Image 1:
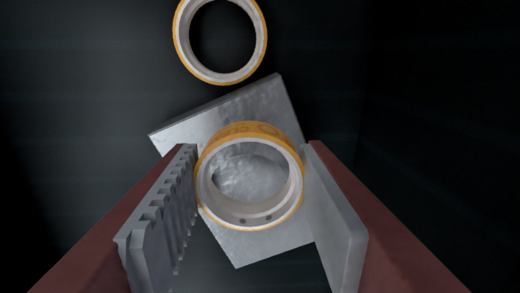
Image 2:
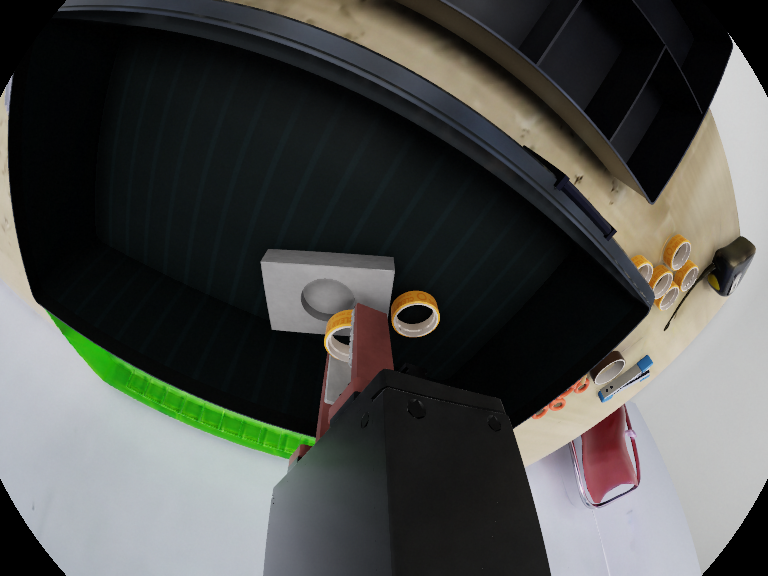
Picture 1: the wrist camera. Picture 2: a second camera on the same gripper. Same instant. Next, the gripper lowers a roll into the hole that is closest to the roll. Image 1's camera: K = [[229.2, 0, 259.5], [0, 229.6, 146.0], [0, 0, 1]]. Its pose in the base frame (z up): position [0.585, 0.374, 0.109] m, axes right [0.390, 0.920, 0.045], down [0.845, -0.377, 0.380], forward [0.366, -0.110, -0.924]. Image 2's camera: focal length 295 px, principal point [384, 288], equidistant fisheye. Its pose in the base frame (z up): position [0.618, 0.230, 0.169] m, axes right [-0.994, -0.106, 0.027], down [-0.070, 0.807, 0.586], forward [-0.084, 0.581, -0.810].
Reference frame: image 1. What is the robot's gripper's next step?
Shift the roll 20 mm further from the camera. Then slide it straight in.
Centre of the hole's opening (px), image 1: [249, 190]
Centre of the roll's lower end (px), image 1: [249, 166]
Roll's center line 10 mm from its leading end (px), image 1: [249, 181]
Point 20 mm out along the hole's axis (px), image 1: [249, 220]
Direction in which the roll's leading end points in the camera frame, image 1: [-0.04, -0.38, 0.93]
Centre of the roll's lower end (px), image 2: [353, 329]
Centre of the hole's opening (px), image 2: [327, 301]
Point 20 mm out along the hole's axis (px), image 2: [323, 322]
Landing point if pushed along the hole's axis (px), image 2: [354, 313]
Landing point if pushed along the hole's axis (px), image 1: [249, 149]
